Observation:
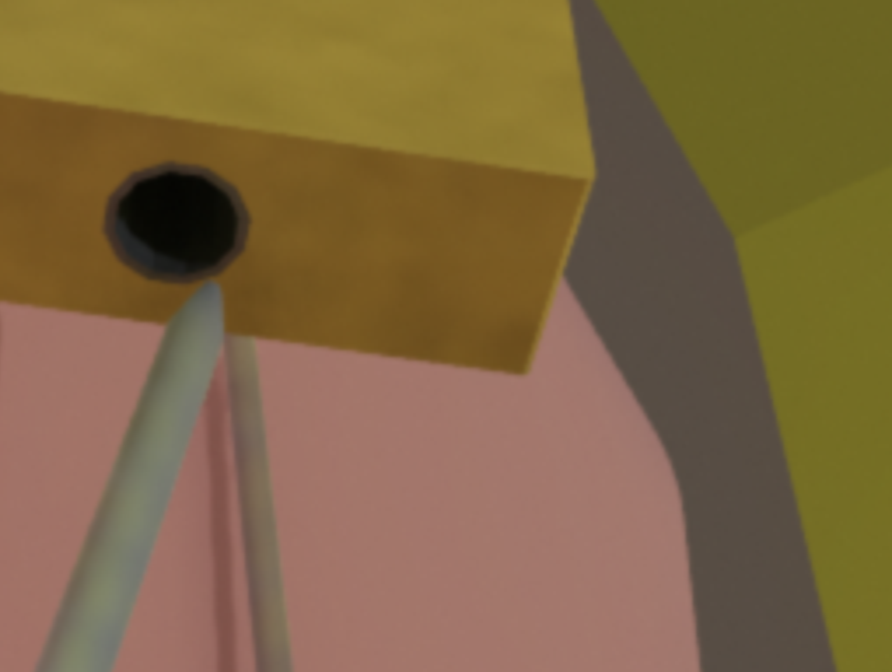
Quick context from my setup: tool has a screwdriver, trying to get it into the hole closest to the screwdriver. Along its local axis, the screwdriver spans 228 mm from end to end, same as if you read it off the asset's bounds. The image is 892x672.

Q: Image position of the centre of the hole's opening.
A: [176, 224]

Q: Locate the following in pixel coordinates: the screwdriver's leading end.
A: [210, 290]

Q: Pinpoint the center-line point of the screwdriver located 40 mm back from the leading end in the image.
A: [103, 586]

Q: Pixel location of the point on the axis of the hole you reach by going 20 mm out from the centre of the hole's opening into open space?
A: [166, 401]

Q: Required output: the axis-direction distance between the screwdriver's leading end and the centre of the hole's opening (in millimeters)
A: 3.9 mm

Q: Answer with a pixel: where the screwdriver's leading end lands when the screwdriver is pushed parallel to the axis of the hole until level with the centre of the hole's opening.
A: [211, 258]

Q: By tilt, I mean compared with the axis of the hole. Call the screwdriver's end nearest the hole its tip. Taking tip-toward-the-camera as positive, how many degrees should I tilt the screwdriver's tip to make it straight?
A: 11 degrees

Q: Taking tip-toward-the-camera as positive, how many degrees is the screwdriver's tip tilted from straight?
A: -11 degrees

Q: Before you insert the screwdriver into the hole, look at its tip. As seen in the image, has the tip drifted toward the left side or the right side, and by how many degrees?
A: The right side, 8 degrees

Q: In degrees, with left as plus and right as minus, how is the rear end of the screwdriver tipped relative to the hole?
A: +8°

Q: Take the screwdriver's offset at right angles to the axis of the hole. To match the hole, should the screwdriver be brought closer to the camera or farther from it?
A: Closer

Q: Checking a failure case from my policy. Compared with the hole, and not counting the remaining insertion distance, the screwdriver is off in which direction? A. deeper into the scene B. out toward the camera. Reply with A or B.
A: A

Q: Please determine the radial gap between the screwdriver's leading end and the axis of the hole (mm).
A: 4.0 mm
